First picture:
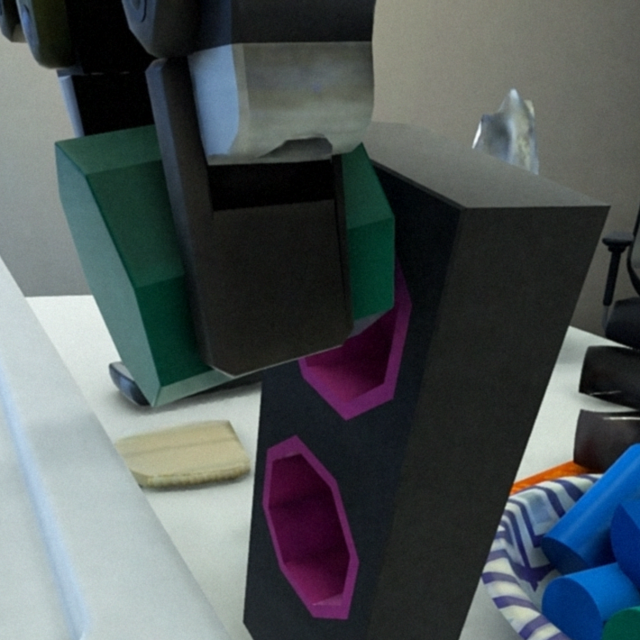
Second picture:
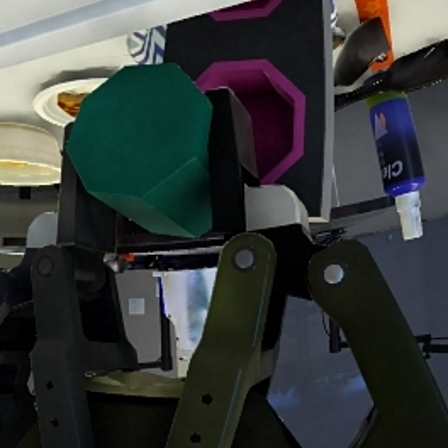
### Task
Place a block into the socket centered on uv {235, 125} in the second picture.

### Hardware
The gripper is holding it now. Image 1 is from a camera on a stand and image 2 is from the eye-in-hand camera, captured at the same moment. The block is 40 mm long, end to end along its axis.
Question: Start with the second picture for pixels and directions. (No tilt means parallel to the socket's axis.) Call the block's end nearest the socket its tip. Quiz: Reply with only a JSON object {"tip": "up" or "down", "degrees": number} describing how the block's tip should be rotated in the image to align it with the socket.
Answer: {"tip": "up", "degrees": 12}
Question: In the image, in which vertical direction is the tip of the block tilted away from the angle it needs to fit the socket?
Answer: Down
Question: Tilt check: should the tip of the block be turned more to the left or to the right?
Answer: right
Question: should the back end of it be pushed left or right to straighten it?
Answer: left
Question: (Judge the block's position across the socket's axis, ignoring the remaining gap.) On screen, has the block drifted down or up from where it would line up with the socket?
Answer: Down
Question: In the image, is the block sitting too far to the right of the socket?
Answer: No
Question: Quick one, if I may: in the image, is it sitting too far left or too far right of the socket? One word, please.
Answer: left
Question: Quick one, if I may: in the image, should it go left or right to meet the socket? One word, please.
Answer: right
